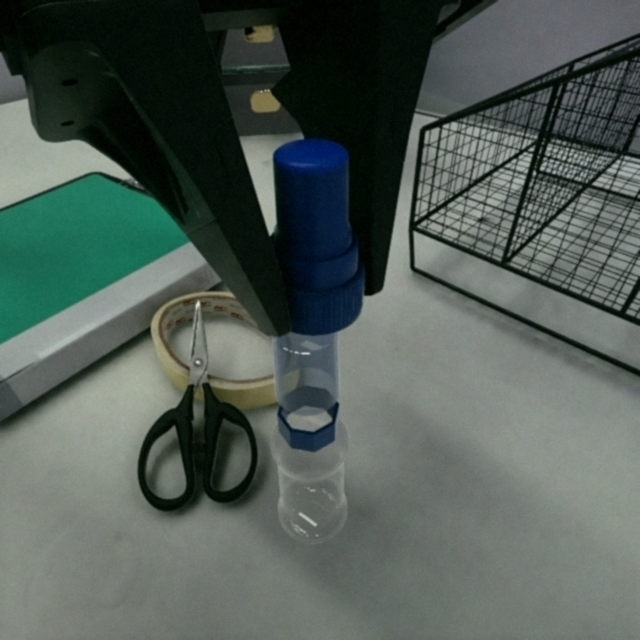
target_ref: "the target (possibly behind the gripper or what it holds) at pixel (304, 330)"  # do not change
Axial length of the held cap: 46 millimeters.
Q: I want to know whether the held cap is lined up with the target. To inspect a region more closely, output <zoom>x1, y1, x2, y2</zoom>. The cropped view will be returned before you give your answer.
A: <zoom>210, 80, 490, 360</zoom>
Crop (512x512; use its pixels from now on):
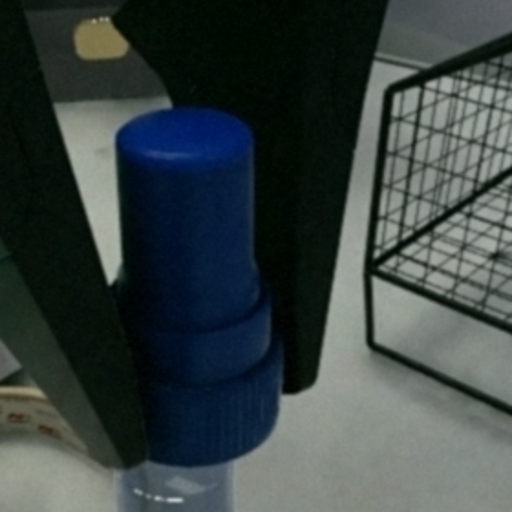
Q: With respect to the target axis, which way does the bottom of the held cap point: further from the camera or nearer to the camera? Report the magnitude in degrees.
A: Nearer, 0.7°
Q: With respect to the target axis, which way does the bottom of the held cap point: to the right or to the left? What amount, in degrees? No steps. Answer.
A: Right, 0.3°
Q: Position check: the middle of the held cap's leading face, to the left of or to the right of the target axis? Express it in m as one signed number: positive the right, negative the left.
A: 0.003
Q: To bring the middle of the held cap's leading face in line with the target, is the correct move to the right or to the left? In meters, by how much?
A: Left, 0.003 m
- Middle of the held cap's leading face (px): (192, 410)
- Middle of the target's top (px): (173, 457)
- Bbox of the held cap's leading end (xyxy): [105, 359, 278, 468]
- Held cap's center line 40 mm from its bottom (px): (184, 168)
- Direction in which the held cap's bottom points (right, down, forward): [0.02, 0.76, 0.65]
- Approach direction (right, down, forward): [0.01, 0.75, 0.66]
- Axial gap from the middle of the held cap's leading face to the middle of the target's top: 0.011 m
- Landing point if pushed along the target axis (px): (193, 458)
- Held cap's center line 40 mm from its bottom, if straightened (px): (186, 170)
